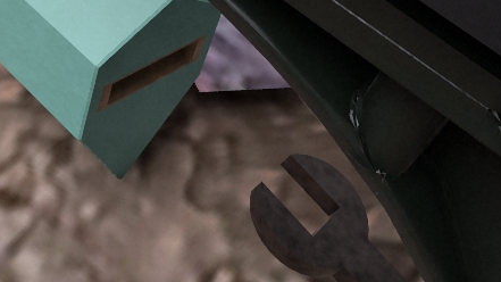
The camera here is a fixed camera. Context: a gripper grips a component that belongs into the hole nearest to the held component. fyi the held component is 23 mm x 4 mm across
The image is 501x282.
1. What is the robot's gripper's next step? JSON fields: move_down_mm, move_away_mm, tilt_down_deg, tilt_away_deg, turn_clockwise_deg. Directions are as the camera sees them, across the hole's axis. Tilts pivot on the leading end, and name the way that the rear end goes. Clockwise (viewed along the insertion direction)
{"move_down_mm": 0.6, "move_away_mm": 5.8, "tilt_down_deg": -5, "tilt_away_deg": -14, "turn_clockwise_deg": -1}
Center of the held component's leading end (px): [271, 172]
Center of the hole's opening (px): [154, 71]
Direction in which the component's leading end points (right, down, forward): [-0.67, -0.72, 0.17]
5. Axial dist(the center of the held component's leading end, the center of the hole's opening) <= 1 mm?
No
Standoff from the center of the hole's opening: 34.4 mm
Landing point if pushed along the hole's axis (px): [147, 61]
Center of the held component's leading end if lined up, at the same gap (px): [274, 180]
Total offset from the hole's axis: 5.8 mm
